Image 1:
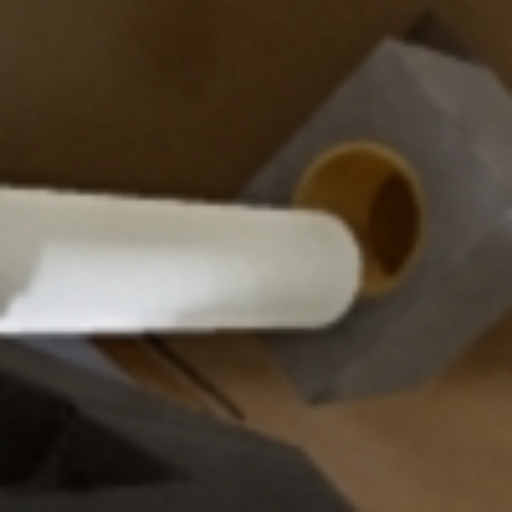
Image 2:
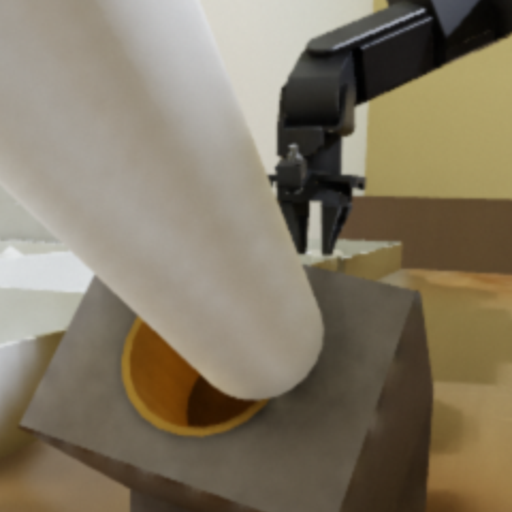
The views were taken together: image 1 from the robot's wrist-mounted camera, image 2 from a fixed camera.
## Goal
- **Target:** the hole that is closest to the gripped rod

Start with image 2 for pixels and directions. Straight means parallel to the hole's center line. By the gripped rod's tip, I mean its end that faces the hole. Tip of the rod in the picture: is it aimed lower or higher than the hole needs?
higher

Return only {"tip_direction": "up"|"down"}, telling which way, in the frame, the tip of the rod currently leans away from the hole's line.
{"tip_direction": "up"}

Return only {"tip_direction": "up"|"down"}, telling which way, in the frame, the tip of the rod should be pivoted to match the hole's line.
{"tip_direction": "down"}

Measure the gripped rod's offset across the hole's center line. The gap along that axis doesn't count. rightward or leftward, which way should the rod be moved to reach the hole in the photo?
leftward

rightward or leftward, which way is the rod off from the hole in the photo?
rightward

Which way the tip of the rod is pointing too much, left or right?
It points too much to the left.

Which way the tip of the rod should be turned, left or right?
It should be turned to the right.
